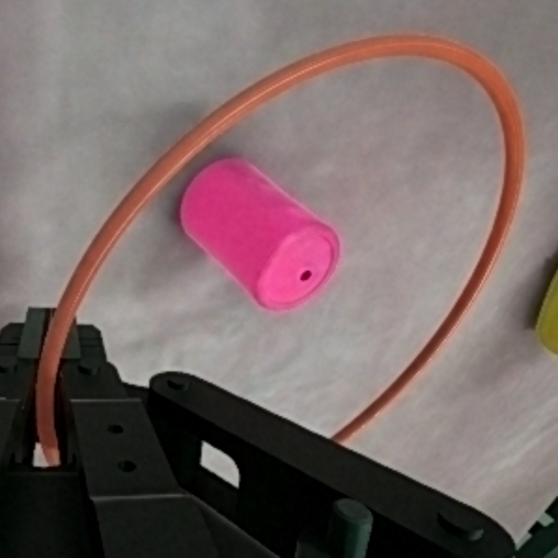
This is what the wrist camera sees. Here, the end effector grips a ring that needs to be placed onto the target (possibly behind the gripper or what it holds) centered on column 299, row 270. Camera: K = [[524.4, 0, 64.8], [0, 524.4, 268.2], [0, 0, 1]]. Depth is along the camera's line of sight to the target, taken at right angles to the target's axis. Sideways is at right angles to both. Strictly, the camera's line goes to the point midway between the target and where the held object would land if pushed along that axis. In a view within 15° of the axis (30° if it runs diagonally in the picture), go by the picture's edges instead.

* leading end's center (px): [291, 328]
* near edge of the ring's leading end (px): [116, 198]
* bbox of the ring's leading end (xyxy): [33, 34, 511, 512]
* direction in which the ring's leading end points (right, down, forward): [-0.37, -0.51, 0.78]
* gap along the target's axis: 9.5 mm
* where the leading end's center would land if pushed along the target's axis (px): [269, 307]

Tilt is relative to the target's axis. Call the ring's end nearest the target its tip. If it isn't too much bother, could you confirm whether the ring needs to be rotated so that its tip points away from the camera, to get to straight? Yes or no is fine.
Yes
